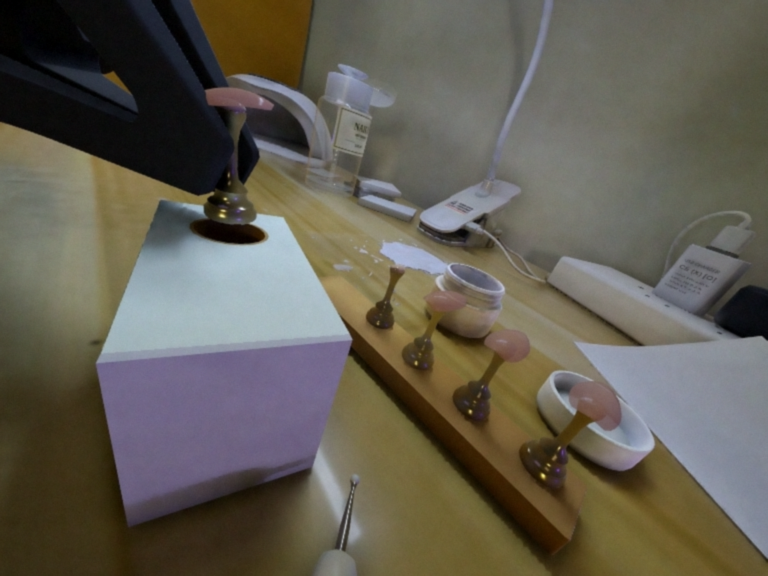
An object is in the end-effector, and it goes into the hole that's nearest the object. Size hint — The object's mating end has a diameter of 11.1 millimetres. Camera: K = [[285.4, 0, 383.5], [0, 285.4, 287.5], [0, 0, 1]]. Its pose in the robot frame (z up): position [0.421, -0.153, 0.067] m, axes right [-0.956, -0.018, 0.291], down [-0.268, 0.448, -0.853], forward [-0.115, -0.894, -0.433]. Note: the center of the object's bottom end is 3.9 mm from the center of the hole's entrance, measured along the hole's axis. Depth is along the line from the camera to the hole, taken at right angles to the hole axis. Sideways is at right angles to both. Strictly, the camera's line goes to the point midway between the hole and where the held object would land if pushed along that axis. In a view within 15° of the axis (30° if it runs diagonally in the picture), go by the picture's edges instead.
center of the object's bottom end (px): (230, 215)
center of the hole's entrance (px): (231, 230)
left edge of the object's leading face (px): (203, 212)
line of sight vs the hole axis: 68.7°
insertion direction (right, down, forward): [-0.29, 0.85, 0.43]
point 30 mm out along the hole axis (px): (240, 91)
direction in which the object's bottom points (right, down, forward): [-0.27, 0.83, 0.49]
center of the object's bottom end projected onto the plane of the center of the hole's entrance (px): (230, 230)
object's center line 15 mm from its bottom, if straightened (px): (235, 149)
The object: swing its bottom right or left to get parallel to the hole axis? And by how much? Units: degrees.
2.6° left
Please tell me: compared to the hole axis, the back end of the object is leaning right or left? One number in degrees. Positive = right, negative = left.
-2.6
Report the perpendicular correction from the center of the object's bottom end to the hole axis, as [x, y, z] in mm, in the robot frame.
[-0.2, -0.3, 0.0]
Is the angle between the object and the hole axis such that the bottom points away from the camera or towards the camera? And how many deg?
2.4° away
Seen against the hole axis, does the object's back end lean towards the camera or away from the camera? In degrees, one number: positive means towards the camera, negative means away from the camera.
2.4
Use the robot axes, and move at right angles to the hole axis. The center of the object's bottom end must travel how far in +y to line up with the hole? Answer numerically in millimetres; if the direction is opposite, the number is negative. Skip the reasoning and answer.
-0.3
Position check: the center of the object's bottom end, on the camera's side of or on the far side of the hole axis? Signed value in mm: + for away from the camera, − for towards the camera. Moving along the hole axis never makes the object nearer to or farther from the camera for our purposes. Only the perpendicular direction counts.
-0.2
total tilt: 3.6°
